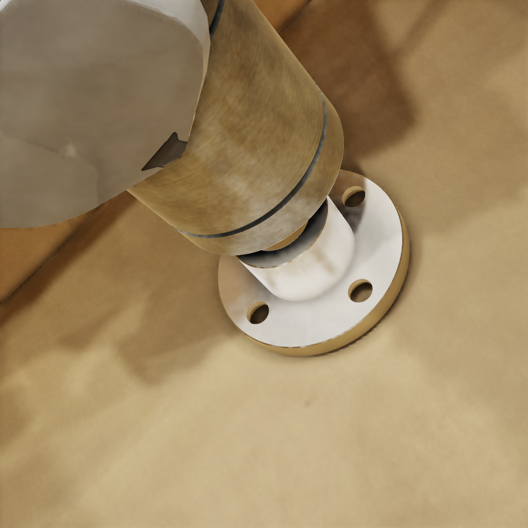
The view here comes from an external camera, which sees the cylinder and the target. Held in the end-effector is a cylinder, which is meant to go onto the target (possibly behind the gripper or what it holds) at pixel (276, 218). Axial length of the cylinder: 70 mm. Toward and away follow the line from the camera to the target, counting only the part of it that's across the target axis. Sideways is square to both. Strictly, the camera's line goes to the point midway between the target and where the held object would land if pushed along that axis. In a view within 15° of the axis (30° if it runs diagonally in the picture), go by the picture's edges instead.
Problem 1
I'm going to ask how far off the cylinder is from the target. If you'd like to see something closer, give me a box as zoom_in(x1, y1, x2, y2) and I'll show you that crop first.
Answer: zoom_in(120, 20, 410, 310)
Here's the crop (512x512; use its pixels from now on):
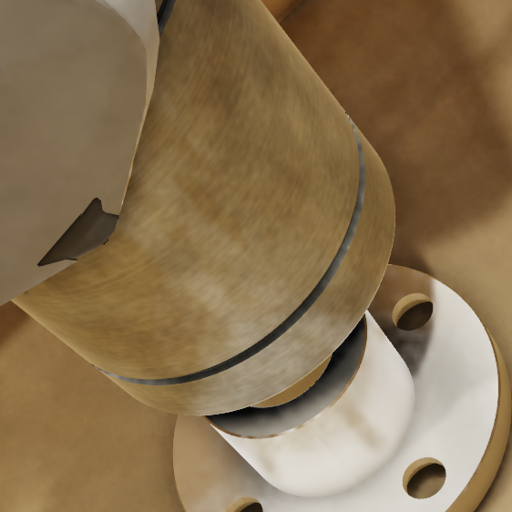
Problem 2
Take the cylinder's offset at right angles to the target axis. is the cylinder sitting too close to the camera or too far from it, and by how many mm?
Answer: too far from the camera, 14.5 mm
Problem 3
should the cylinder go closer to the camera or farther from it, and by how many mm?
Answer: closer to the camera, 14.5 mm
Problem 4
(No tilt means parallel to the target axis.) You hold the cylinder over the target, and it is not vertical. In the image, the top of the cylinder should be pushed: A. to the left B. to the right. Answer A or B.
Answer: B
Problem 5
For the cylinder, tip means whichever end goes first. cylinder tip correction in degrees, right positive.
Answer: -3.8
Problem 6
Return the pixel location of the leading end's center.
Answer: [239, 261]
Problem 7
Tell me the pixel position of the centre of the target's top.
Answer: [275, 350]
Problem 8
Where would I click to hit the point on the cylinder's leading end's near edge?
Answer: [325, 363]
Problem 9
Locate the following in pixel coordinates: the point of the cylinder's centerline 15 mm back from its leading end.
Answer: [187, 208]
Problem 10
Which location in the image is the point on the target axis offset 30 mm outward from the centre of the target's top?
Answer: [179, 237]
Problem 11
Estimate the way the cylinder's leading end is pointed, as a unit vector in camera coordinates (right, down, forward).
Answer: [0.48, 0.41, 0.77]
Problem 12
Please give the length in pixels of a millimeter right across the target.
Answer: 6.9
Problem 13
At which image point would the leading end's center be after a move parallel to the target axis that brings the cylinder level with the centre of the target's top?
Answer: [250, 274]
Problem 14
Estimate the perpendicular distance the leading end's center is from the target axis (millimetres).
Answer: 15.1
